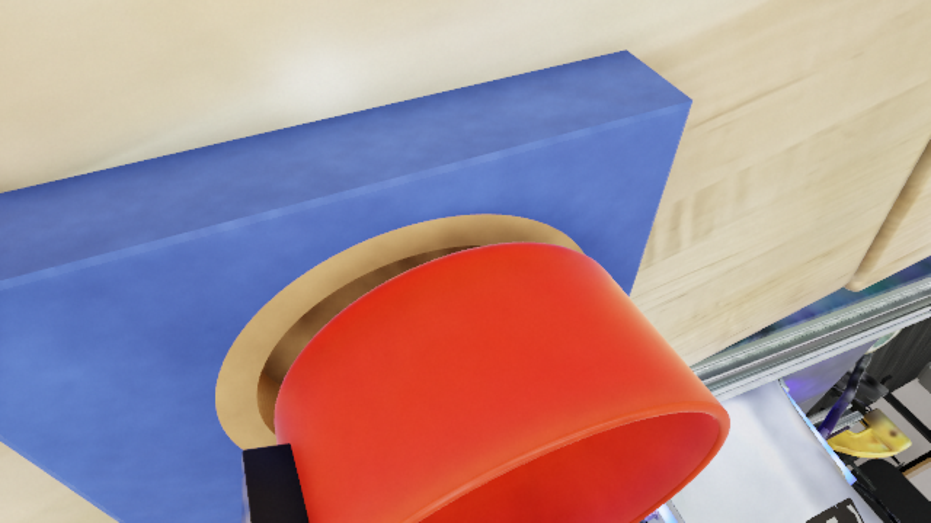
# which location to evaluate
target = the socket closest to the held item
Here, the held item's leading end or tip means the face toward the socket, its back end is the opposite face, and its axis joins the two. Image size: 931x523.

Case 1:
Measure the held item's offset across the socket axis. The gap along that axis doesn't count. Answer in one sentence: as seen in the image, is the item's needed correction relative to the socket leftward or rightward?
Its needed correction is leftward.
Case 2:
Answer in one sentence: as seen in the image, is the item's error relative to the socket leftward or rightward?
Its error is rightward.
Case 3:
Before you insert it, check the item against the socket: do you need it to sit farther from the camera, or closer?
Farther
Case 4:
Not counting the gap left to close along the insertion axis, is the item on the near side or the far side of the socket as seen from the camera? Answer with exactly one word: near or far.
near
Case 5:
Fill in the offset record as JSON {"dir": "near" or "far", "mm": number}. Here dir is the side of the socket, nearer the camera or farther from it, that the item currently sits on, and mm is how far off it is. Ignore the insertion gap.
{"dir": "near", "mm": 11.6}
